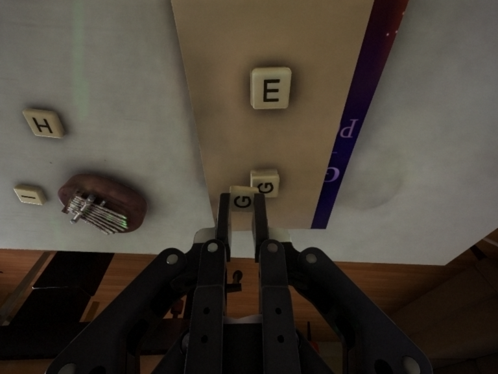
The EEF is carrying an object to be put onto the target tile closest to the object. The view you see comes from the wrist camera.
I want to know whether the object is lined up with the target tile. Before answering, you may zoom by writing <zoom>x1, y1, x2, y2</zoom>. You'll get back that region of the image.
<zoom>180, 130, 310, 260</zoom>
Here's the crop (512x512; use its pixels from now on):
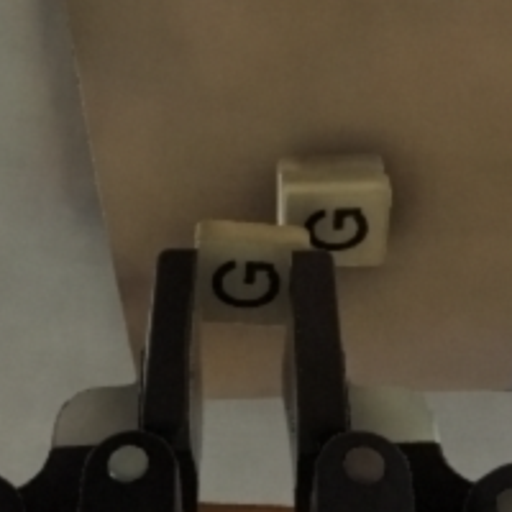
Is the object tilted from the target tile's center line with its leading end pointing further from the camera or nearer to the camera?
Further
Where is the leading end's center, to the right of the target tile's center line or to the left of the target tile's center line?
Left
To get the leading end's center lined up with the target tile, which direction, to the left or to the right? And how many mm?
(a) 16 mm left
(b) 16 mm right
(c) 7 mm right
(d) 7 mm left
b
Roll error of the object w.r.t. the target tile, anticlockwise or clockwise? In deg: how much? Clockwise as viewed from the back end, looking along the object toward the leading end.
7° clockwise
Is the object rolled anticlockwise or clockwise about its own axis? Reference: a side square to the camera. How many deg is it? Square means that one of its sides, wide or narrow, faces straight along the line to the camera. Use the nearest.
6° clockwise
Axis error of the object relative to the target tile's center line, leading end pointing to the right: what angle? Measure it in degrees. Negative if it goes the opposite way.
0
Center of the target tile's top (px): (336,231)
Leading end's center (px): (248,266)
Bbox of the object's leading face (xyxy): [190, 217, 310, 311]
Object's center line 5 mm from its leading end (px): (248,284)
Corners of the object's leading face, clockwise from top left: (196,217), (310,226), (296,311), (190,304)
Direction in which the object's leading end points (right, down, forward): [-0.02, -0.58, 0.81]
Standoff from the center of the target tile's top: 9 mm
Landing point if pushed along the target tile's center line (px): (248,233)
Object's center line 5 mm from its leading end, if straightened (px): (248,287)
